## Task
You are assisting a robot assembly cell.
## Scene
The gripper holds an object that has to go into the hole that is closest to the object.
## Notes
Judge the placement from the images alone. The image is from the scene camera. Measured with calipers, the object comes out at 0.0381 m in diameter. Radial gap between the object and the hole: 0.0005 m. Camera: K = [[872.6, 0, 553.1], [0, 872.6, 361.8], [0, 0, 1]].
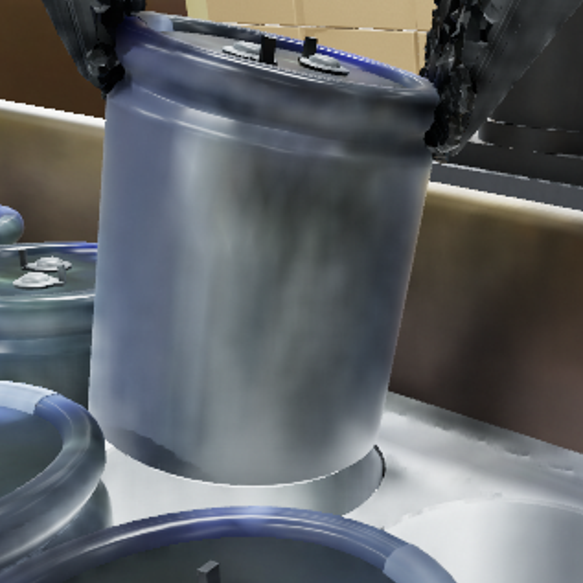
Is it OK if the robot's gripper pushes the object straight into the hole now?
Not yet. Tilt the object's back end 8 degrees left and 5 degrees to the far side, pivoting on its bottom. Shift the object 2 mm to the near side. Then slide it straight in.
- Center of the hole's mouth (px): [240, 468]
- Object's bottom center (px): [240, 417]
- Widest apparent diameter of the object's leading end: 291 px
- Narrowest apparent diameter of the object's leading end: 132 px
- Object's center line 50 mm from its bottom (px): [289, 51]
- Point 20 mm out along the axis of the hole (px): [234, 334]
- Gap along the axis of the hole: 7 mm
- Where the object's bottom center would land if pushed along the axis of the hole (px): [242, 461]
